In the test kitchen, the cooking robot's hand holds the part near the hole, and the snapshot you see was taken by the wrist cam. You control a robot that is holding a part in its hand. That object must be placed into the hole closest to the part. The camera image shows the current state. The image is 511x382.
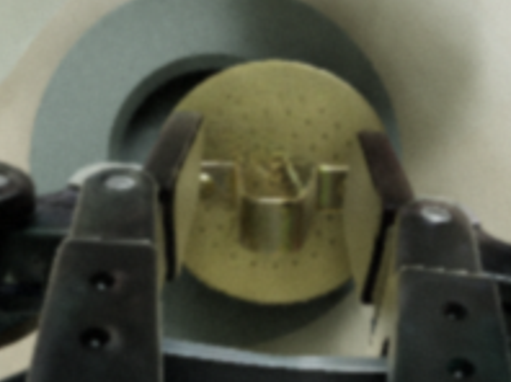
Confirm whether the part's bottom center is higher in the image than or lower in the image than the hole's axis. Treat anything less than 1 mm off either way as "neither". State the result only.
Lower

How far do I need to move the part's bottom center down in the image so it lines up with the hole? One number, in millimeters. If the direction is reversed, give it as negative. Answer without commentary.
-9.3

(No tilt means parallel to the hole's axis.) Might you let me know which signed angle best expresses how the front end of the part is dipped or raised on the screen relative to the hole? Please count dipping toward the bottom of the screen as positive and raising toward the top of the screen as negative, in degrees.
-14°

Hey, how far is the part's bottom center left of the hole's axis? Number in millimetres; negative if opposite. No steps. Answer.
-15.9

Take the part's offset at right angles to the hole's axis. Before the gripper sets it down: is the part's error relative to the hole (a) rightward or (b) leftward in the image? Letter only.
a
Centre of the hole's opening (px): [212, 157]
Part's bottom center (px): [274, 185]
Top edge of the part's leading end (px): [275, 61]
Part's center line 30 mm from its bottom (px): [277, 212]
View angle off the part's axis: 10°
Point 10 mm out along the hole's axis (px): [210, 152]

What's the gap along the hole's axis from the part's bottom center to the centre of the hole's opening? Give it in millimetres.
Can't tell exactly when looking along the axis: about 12 to 29 mm. A side view would help.
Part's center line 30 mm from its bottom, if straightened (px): [283, 174]
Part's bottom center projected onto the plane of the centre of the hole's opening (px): [270, 191]
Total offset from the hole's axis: 18.5 mm
